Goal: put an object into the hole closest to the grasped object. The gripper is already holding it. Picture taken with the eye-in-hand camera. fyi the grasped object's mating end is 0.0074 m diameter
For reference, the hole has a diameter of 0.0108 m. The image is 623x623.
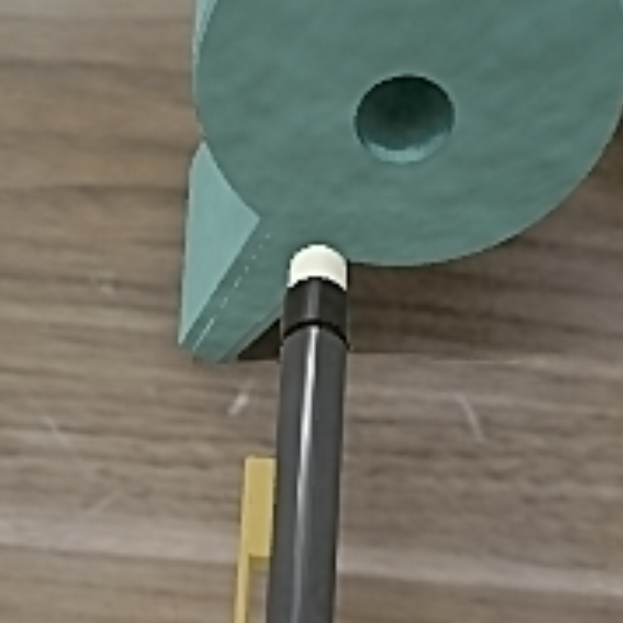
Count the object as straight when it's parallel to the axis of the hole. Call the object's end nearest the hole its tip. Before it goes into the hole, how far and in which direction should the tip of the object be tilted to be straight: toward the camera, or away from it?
10.4° toward the camera
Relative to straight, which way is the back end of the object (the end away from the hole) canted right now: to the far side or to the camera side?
Camera side
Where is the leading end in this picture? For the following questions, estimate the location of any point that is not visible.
(318, 264)
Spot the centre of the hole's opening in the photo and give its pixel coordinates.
(404, 121)
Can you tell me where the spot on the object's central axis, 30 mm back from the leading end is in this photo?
(304, 519)
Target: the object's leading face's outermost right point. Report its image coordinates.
(346, 265)
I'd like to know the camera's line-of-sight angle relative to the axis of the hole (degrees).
49.6 degrees
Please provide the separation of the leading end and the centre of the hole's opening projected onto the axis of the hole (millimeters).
15.8 mm
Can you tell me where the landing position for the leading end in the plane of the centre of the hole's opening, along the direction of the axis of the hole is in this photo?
(329, 116)
